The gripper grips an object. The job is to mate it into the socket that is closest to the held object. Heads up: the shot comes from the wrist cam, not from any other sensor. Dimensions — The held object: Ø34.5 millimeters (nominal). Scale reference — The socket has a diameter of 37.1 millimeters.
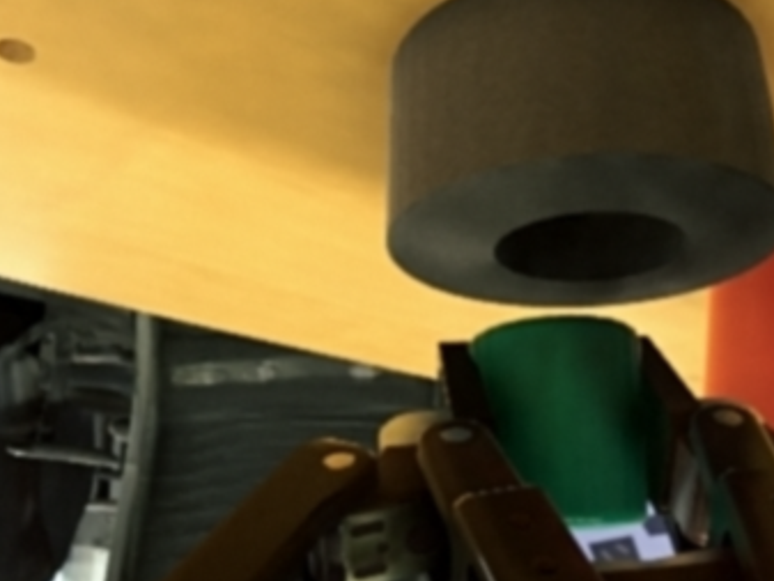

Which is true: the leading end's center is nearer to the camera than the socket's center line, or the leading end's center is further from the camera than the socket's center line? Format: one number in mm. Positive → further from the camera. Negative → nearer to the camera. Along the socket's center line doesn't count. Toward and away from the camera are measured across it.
+14
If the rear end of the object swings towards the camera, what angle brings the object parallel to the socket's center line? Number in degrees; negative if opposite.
-0.9
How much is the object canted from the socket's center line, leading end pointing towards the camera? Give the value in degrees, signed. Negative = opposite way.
-0.9
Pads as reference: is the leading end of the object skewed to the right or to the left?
right
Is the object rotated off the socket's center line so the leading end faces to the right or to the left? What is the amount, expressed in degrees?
1.5° left
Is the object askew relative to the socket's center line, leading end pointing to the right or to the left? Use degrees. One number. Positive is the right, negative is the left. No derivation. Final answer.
-1.5
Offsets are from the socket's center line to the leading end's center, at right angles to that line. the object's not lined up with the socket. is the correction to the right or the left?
to the right
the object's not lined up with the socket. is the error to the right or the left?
to the left
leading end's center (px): (553, 337)
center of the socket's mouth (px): (591, 250)
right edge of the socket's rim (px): (688, 245)
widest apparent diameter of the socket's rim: 195 px
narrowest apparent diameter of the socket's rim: 70 px
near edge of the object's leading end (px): (549, 312)
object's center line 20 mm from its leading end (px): (558, 435)
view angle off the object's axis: 74.5°
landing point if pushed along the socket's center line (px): (550, 276)
